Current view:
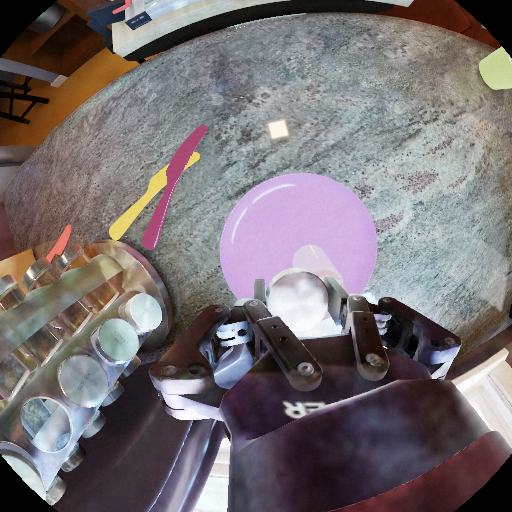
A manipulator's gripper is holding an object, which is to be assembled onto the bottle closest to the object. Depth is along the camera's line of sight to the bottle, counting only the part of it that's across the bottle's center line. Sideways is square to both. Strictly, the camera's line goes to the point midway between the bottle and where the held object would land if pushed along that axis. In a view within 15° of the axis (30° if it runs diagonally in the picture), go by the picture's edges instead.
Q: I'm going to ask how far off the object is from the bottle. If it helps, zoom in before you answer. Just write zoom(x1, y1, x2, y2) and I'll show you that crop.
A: zoom(200, 160, 410, 370)
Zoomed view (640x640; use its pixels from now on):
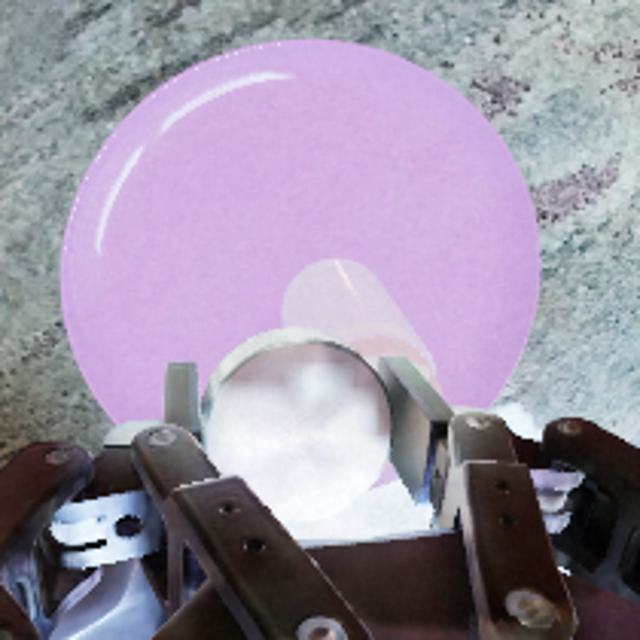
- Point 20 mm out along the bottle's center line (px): (394, 448)
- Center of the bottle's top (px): (379, 412)
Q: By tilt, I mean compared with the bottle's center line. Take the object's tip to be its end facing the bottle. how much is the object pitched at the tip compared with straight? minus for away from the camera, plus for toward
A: -9°
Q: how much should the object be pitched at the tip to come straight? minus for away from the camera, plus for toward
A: +9°
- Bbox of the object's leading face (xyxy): [199, 327, 379, 500]
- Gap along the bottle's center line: 22.4 mm
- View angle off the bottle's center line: 31°
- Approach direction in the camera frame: [0.07, -0.31, 0.95]
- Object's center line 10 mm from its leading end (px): (298, 430)
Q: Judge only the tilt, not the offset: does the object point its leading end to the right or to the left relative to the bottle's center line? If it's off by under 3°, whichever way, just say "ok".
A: Left
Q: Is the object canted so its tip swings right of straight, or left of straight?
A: Left
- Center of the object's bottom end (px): (291, 417)
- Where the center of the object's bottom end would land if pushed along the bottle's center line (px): (284, 378)
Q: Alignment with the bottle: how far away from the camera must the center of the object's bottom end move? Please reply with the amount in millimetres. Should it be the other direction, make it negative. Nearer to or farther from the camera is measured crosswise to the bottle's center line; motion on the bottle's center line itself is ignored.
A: 19.7
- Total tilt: 12°
